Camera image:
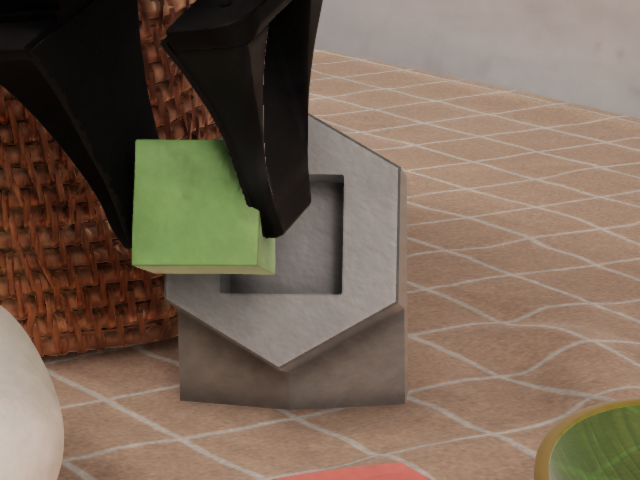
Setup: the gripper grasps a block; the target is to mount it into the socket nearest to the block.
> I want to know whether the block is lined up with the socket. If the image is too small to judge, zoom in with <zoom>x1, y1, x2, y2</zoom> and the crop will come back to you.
<zoom>100, 60, 420, 380</zoom>
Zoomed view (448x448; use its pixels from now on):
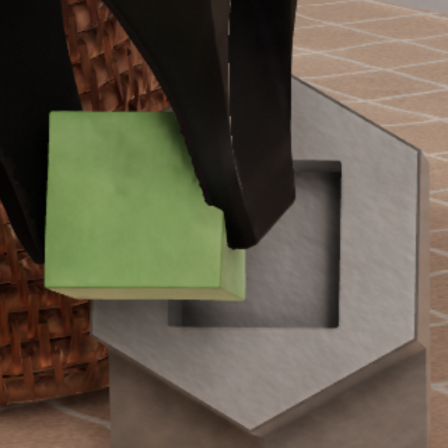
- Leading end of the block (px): (161, 216)
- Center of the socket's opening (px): (254, 243)
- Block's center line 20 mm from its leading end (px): (145, 205)
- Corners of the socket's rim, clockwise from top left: (171, 158), (342, 159), (338, 328), (167, 326)
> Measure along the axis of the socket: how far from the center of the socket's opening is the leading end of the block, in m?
Can't tell exactly when looking along the axis: roughly 0.0000 to 0.0530 m. A look from the side would settle it.
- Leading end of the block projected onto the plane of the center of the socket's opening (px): (191, 236)
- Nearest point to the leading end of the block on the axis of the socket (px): (228, 223)
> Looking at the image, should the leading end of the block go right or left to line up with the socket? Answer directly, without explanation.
Right
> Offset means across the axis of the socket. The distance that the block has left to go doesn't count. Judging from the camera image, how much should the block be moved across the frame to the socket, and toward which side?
13.6 mm toward the right
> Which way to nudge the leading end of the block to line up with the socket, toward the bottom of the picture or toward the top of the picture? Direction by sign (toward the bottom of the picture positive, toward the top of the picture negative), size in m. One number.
0.0015
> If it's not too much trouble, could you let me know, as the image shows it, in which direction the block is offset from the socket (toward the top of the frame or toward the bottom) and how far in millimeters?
Toward the top of the frame, 1.5 mm
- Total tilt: 0 degrees
